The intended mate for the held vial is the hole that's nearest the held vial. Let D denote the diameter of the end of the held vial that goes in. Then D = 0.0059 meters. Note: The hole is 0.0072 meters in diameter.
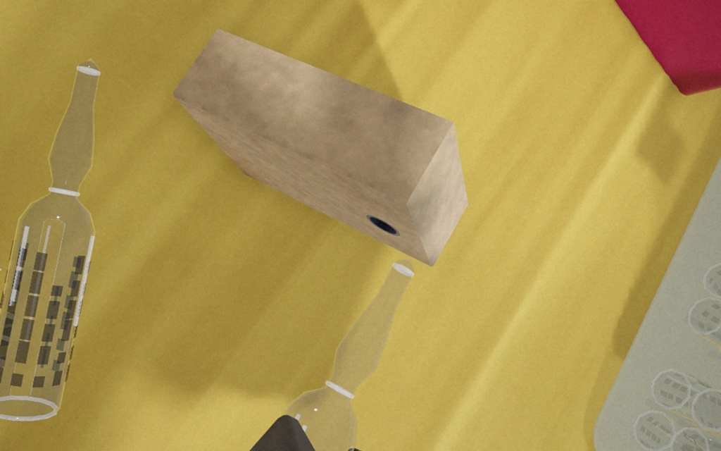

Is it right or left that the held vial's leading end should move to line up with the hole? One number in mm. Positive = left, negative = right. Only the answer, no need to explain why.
9
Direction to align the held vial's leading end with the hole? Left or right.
Left
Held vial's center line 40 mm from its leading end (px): (321, 424)
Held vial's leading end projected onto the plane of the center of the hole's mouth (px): (418, 242)
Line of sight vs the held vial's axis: 79°
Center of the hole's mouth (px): (383, 225)
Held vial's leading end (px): (409, 258)
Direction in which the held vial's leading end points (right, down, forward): [0.47, -0.86, 0.20]
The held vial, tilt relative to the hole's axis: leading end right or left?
Left
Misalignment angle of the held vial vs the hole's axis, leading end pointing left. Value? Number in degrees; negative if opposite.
2
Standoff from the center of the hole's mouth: 4 mm
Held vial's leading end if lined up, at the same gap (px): (374, 241)
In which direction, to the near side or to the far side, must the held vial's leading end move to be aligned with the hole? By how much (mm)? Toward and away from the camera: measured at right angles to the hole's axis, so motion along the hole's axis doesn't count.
Far side, 3 mm
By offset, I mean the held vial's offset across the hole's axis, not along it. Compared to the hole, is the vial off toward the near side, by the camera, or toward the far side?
Toward the near side, 3 mm.
